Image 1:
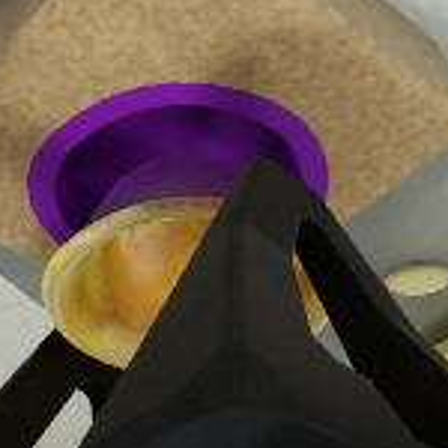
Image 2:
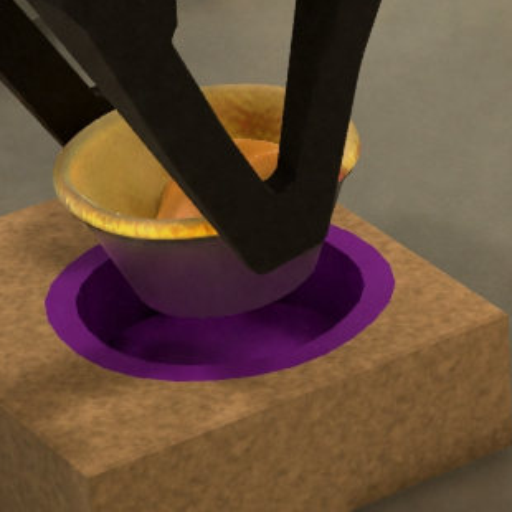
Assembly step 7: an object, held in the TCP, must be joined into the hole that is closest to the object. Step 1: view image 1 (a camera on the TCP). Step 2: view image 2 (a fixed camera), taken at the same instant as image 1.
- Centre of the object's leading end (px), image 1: (184, 211)
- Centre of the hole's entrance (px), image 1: (180, 196)
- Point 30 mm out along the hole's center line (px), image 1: (191, 324)
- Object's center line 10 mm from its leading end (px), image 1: (188, 248)
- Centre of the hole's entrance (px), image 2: (220, 293)
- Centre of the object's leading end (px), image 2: (227, 277)
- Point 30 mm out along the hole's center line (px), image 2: (208, 137)
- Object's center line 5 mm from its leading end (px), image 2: (222, 251)
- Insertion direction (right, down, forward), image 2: [0.04, 0.89, 0.45]
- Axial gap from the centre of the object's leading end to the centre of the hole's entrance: 2.8 mm
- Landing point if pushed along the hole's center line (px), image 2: (228, 291)
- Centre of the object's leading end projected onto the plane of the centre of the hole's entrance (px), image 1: (183, 200)
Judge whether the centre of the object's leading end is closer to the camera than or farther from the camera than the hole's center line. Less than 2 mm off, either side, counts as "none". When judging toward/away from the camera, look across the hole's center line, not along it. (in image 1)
none
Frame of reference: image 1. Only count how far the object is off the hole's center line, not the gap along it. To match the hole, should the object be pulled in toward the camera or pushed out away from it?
Pulled in
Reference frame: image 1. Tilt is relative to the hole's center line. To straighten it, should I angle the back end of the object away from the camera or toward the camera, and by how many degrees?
Away from the camera, 5 degrees
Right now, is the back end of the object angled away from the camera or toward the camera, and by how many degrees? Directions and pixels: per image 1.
Toward the camera, 5 degrees
